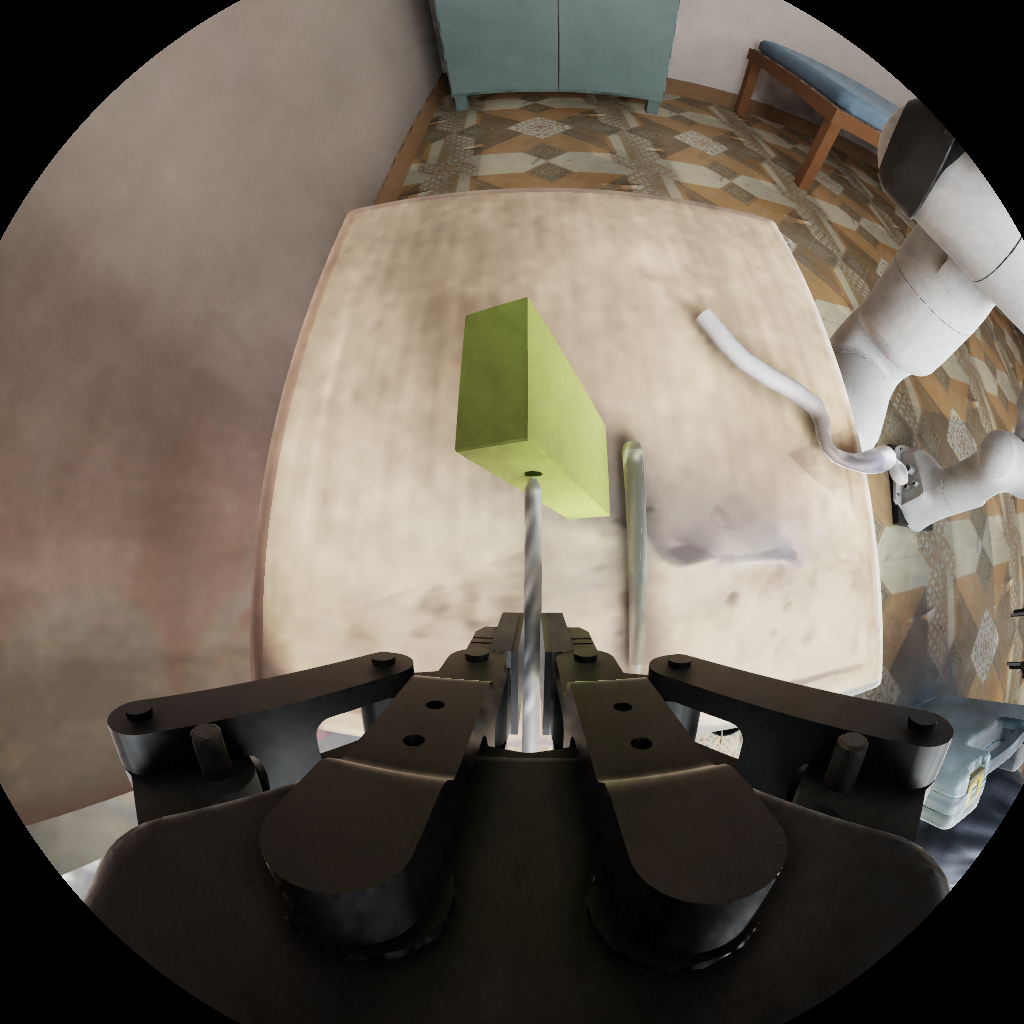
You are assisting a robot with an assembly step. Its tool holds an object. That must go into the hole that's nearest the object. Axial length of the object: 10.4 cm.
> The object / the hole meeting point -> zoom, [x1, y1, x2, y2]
[450, 450, 590, 590]
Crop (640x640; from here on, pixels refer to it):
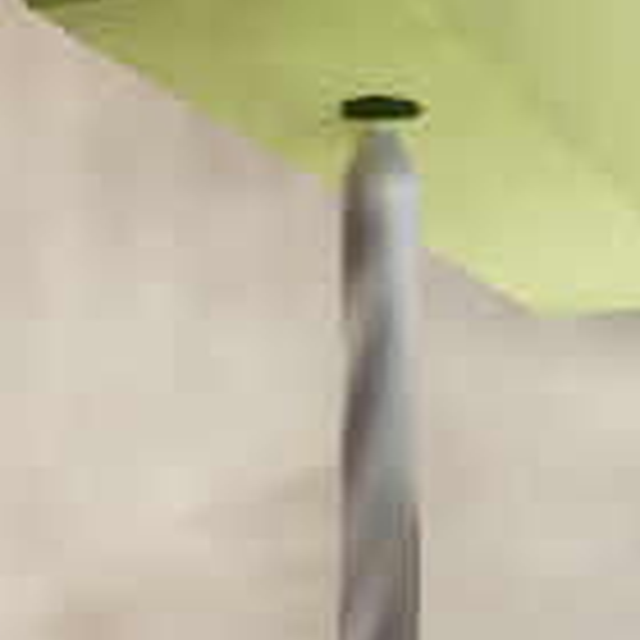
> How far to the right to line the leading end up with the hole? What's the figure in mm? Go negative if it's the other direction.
-0.1
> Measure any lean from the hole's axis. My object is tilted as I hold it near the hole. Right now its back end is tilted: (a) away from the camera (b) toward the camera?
a
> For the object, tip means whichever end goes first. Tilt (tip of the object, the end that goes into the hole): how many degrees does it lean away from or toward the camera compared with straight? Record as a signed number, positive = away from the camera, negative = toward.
-13°
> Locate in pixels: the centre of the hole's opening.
(377, 109)
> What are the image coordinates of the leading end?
(379, 129)
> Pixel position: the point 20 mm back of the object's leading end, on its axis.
(379, 439)
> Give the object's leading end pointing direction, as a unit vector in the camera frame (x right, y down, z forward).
[0.00, -1.00, -0.02]
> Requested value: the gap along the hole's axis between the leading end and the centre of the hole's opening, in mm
1.3
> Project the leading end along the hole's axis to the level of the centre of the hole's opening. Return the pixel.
(379, 110)
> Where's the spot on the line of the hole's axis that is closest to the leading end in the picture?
(377, 128)
